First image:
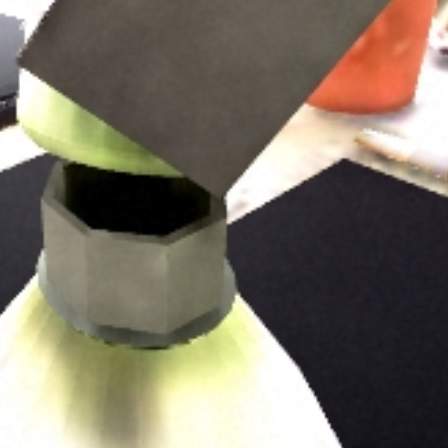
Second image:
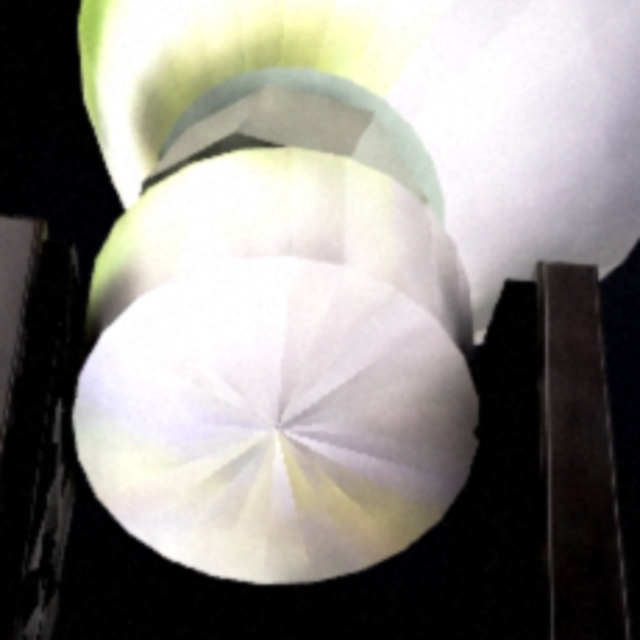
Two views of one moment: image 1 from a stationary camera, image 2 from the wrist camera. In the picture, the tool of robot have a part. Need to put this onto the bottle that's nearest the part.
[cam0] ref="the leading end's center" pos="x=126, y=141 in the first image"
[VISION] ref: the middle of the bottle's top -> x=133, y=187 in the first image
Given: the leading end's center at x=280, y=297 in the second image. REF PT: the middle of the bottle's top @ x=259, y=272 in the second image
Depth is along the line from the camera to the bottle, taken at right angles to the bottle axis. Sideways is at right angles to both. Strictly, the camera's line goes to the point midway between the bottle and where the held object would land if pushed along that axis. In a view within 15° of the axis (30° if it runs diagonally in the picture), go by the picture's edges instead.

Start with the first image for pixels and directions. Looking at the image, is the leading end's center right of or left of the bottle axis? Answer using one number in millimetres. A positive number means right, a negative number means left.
-0.9

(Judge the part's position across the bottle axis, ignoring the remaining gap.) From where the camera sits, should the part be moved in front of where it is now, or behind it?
in front

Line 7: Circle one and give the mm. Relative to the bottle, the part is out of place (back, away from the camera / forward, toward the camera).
Back, away from the camera, 2.8 mm

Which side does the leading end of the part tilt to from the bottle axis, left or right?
Left

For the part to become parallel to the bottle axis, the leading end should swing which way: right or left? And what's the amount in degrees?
6 degrees right

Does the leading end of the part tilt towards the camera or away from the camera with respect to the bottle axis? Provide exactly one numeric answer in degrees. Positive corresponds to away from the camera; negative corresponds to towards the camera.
-13

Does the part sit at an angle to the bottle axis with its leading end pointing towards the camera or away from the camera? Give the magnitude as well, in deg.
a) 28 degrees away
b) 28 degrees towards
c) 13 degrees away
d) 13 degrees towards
d
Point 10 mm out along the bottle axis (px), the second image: x=227, y=326
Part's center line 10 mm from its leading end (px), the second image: x=278, y=374
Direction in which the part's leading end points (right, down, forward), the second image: [0.00, -0.47, 0.88]
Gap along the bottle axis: 5.2 mm
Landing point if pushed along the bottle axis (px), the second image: x=294, y=270
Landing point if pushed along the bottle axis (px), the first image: x=126, y=175

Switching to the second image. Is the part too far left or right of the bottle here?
right

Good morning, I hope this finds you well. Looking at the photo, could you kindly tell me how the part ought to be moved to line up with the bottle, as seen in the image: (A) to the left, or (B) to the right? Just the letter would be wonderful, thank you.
A

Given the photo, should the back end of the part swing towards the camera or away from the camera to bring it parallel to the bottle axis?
Towards
